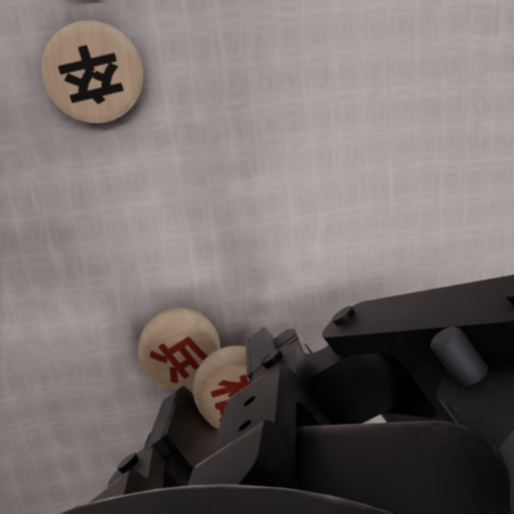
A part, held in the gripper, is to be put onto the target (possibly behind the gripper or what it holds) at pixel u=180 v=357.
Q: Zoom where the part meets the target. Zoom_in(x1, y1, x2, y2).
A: zoom_in(60, 204, 370, 514)
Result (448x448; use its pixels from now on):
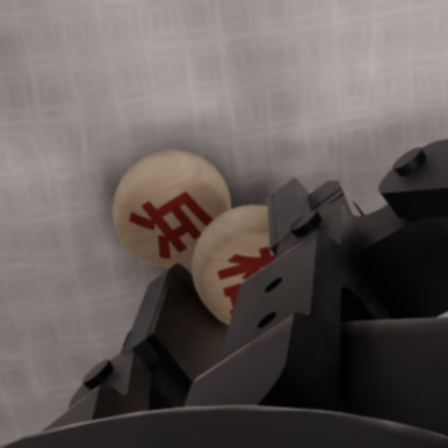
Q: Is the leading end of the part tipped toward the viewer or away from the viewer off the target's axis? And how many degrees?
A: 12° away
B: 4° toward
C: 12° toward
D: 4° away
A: D
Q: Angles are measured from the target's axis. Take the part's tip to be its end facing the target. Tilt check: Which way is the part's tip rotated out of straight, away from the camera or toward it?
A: The tip is rotated 4° away from the camera.
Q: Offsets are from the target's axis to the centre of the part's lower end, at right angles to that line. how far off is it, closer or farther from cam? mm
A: farther, 9 mm
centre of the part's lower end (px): (250,253)
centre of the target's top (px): (173,222)
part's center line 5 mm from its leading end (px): (253,265)
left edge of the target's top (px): (116,230)
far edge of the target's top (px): (180,269)
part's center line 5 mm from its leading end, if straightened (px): (252,267)
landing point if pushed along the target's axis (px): (248,246)
